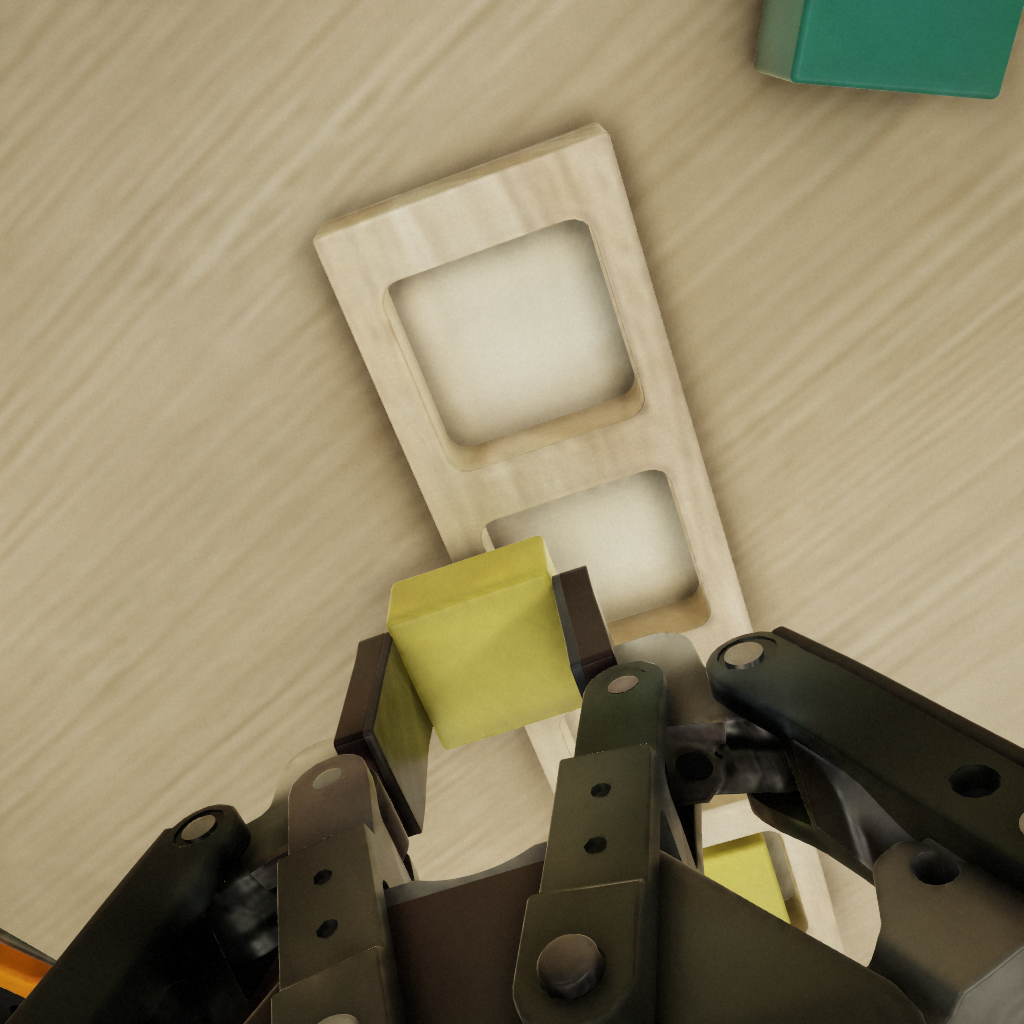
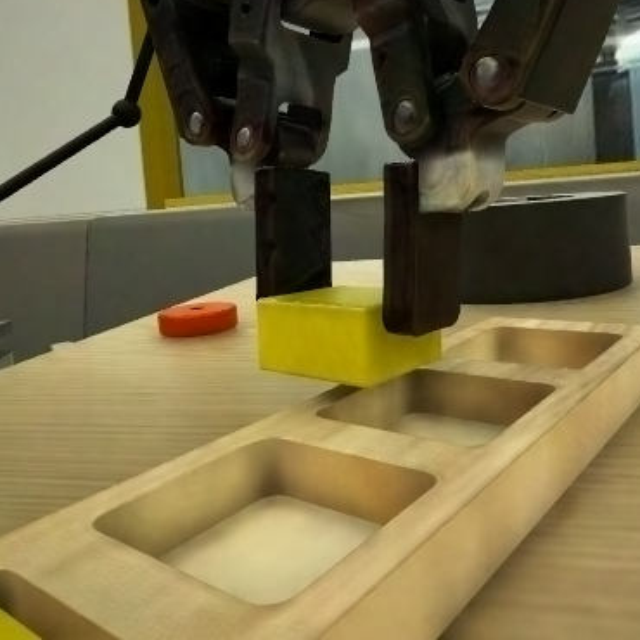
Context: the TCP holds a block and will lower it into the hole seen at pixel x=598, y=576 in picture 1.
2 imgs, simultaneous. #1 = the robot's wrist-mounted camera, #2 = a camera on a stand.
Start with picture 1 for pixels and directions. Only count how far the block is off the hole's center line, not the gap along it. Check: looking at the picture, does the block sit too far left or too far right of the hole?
Too far left
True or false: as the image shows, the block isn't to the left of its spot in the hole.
False
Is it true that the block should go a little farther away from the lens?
No
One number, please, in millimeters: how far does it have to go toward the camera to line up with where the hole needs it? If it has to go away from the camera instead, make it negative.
+4 mm
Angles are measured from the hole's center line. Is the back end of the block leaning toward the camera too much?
Yes
